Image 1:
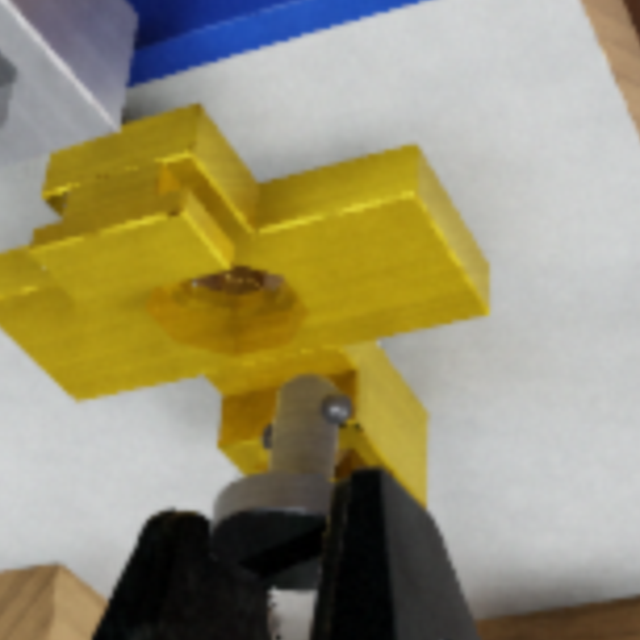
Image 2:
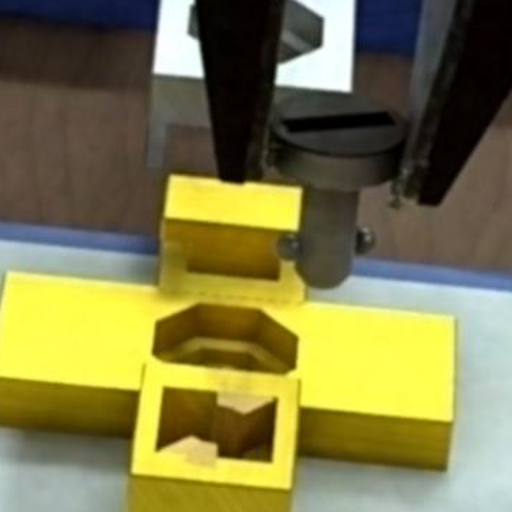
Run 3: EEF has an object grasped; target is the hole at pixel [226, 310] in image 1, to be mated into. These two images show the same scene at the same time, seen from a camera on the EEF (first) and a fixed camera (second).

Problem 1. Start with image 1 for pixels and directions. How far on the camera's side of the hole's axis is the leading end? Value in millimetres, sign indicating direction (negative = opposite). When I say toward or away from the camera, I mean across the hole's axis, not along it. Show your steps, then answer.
Image 1: leading end at [310, 385], hole at [226, 310]
Image 2: leading end at [321, 281], hole at [225, 345]
Let g be the gap along the axis, d the offset away from image 1's camera, and s the offset to the right in image 1
s ≈ 8.7 mm
In image 1 it looks 6.1 mm out along the axis: 0.82 g + 0.58 d - 0.02 s = 6.1
In image 2 it looks 7.4 mm out along the axis: 0.83 g - 0.48 d - 0.27 s = 7.4
Solving: g = 9.9 mm, d = -3.2 mm
So: 3.2

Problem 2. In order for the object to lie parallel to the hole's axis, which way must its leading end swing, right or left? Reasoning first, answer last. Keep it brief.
Leading end at [310, 385]
10 mm back along its center line: [300, 474]
If it were straight, that would be at [304, 477]
The difference has a component of 4.5 px left
At about 11.17 px/mm, that's 4.5 / 11.17 = 0.4 mm
Its back end leans asin(0.4 / 10) = 2° that way, so its leading end points right
So: Left

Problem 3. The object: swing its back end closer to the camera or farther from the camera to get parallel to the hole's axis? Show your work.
If it were straight, the object would be seen about 57° from end-on
It's seen about 54° from end-on
Its back end leans 57 - 54 = 3° closer to the camera, so its leading end points farther from the camera
So: Farther
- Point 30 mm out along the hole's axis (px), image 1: [196, 584]
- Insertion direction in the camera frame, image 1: [0.06, -0.82, 0.57]
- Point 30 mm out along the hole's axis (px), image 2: [250, 96]
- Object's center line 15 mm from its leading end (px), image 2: [334, 151]
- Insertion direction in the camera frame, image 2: [-0.10, 0.83, 0.54]
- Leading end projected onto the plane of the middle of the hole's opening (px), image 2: [312, 362]
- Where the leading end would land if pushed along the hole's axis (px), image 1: [317, 299]
